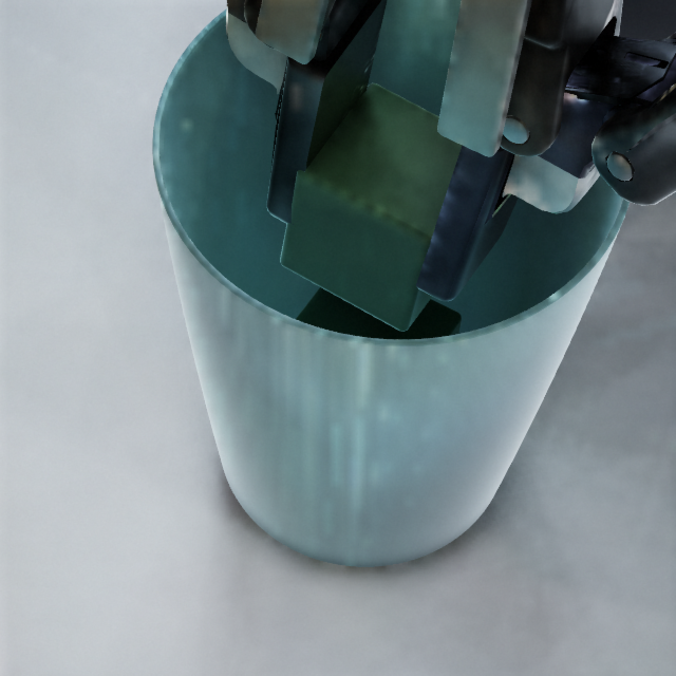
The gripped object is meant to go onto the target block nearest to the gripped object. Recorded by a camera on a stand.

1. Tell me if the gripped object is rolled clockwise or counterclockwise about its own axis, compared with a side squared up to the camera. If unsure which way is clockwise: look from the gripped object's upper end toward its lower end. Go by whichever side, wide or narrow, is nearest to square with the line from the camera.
Clockwise

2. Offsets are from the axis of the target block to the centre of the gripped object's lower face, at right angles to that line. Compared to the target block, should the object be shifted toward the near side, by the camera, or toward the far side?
Toward the near side, 3.4 mm.

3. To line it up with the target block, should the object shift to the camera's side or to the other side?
the camera's side

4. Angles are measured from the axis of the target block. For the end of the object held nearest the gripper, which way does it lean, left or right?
right

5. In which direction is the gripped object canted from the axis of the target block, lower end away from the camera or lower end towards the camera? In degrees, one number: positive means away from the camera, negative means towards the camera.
-1

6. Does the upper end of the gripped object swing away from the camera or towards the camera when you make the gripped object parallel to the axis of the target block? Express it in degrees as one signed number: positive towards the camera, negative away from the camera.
1

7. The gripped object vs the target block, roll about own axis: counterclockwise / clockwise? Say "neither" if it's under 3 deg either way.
neither

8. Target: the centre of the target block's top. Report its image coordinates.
(368, 329)

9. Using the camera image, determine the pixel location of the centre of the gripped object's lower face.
(376, 254)

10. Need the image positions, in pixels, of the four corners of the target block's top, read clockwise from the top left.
(342, 252), (465, 312), (395, 411), (270, 347)

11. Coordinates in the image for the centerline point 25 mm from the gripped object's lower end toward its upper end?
(399, 159)

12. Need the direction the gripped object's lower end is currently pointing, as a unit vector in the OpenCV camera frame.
[-0.14, 0.59, 0.79]

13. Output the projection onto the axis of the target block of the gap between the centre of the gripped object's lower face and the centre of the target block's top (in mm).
17.4 mm

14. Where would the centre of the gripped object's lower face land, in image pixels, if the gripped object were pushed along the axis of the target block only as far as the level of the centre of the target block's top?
(370, 314)
